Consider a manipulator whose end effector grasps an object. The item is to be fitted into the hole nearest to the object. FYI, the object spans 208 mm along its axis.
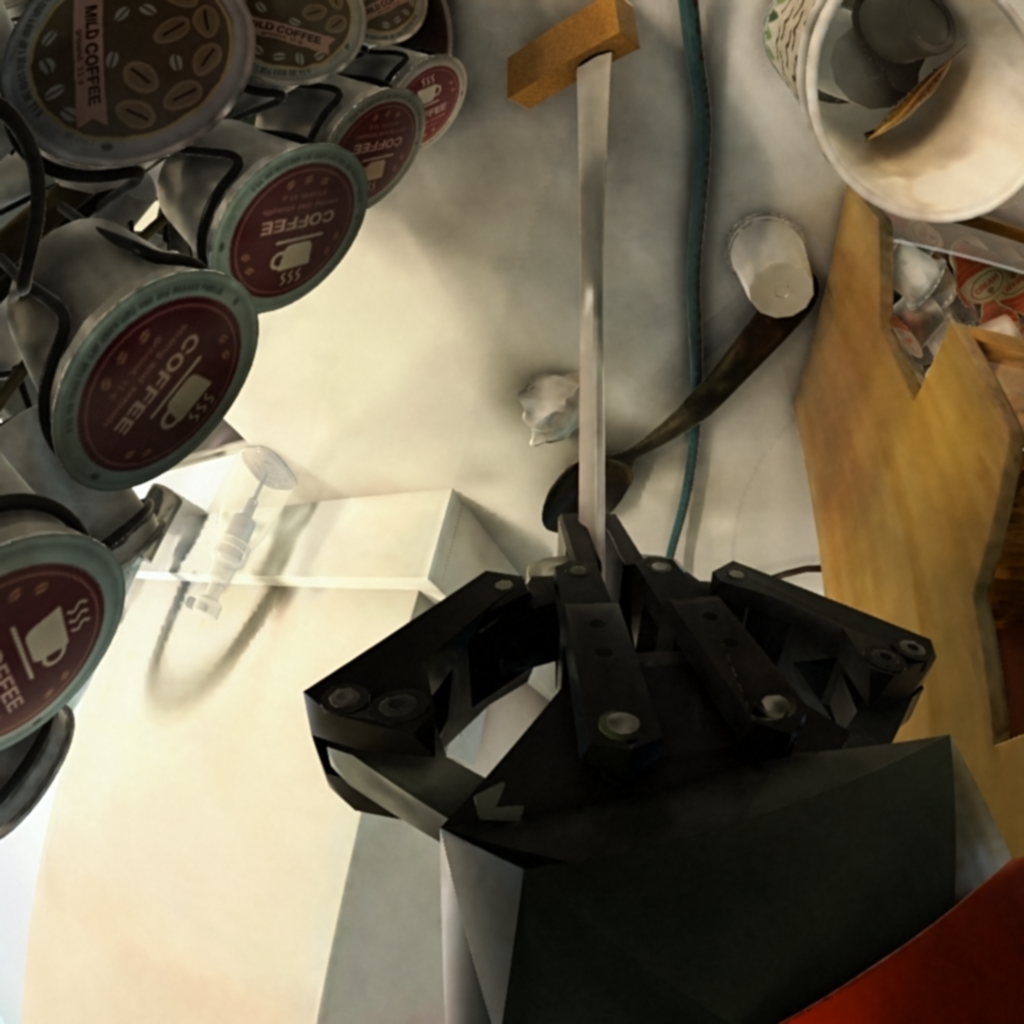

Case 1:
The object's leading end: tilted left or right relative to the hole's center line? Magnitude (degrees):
1° right

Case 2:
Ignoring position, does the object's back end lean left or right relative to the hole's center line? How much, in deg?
1° left

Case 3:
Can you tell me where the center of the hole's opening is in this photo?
[593, 59]

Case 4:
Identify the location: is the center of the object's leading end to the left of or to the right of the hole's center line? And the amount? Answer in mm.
0 mm

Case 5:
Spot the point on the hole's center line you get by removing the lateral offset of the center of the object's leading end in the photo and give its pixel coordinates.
[593, 62]

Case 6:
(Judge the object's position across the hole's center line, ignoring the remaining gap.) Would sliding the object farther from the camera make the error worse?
No

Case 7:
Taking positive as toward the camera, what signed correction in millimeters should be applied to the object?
-2 mm

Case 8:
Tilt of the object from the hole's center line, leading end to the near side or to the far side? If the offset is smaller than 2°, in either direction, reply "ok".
ok

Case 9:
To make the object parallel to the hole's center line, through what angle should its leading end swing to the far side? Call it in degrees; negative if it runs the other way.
0

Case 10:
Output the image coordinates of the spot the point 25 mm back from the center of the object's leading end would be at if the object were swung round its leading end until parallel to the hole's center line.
[597, 107]

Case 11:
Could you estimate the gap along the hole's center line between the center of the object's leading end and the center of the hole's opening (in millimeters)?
1

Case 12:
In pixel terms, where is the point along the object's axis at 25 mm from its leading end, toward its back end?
[596, 107]

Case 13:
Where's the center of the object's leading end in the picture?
[593, 59]

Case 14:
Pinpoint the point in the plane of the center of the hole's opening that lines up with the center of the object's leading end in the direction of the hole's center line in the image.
[592, 56]
